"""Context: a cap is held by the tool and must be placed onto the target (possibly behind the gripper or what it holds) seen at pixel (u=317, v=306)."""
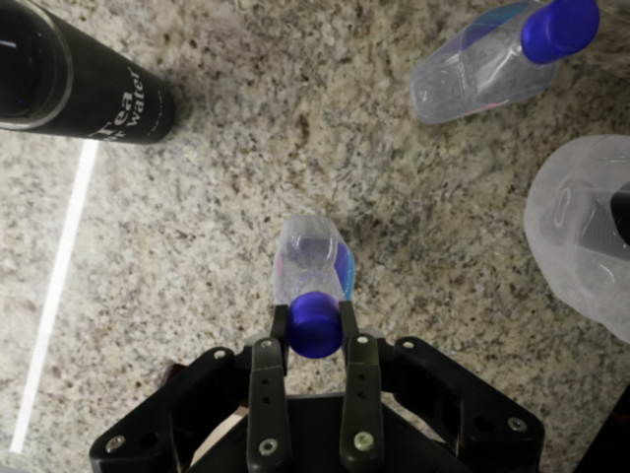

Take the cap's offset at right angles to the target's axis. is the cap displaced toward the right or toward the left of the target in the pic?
toward the left

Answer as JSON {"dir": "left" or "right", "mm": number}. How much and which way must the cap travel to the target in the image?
{"dir": "right", "mm": 2}

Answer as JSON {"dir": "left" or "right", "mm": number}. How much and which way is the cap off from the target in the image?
{"dir": "left", "mm": 2}

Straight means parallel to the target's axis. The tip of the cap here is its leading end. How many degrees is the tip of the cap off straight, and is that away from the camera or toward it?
13°, toward the camera

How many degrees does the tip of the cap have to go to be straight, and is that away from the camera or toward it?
13°, away from the camera

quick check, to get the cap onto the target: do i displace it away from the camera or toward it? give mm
away from the camera, 3 mm

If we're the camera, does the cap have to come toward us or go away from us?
away from us

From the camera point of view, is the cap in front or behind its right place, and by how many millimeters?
In front, 3 mm
